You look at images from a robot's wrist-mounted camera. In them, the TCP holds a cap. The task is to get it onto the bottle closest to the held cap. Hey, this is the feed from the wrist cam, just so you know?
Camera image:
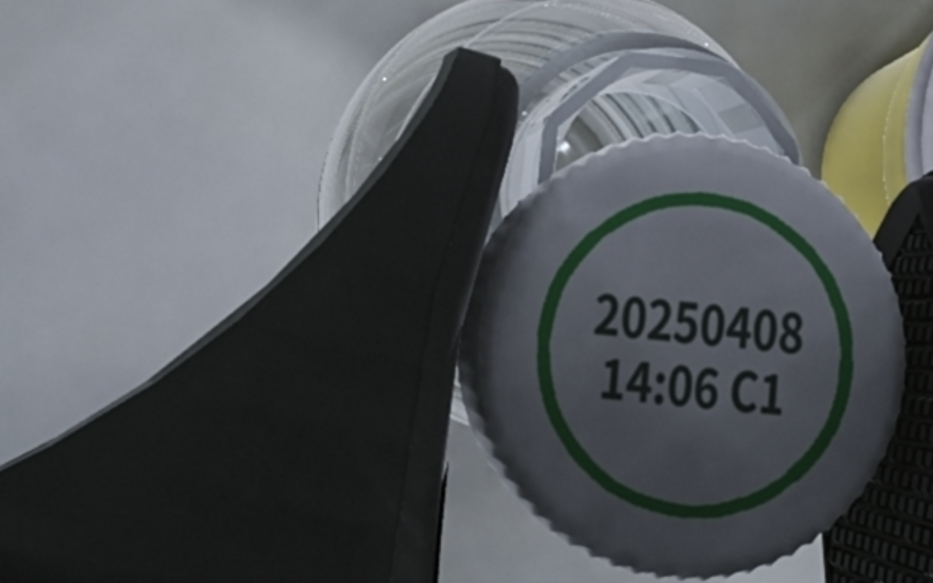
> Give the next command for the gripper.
Move the cap 5.7 mm right and 13.3 mm up in the image. Then push it straight on.
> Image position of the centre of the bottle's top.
(670, 186)
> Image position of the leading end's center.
(657, 349)
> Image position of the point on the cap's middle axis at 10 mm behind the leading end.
(684, 352)
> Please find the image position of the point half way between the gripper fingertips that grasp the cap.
(685, 198)
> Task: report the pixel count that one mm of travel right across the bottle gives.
10.9
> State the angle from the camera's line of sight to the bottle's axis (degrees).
13
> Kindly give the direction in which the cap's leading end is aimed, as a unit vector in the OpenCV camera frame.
[-0.11, 0.12, 0.99]
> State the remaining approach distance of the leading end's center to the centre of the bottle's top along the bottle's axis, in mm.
Hard to tell when looking along the axis: probably 18 to 34 mm. A side view would settle it.
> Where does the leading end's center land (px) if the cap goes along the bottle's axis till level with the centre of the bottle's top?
(608, 336)
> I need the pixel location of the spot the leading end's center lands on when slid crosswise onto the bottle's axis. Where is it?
(728, 175)
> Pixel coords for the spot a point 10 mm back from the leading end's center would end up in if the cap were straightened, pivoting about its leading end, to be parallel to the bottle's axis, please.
(687, 356)
